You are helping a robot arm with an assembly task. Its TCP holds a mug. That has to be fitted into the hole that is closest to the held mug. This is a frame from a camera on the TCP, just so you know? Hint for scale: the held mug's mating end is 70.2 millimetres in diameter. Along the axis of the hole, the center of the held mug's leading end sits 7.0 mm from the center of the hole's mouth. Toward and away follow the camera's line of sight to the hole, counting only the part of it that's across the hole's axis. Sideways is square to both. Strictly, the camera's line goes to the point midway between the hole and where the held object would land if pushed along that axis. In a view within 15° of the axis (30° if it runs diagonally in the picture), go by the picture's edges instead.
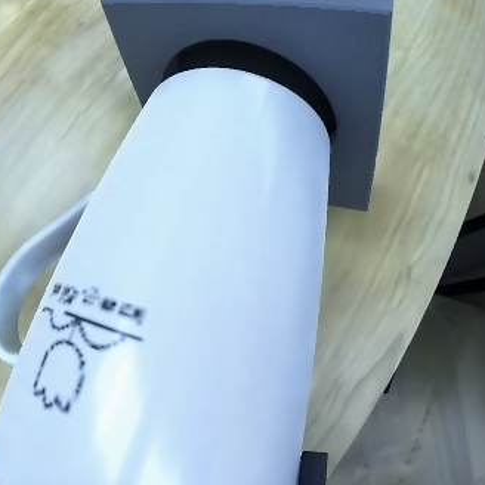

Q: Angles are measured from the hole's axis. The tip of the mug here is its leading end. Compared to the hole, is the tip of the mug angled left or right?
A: Left.
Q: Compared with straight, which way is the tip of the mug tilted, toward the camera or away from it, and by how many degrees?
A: Toward the camera, 3°
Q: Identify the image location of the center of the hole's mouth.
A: (244, 118)
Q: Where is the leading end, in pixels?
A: (238, 130)
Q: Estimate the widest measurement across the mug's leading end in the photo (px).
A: 179
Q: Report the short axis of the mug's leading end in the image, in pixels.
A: 105
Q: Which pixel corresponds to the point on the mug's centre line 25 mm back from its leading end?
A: (220, 189)
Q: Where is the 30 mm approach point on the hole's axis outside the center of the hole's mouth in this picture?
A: (214, 179)
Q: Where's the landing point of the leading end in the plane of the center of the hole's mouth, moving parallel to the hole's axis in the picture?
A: (244, 117)
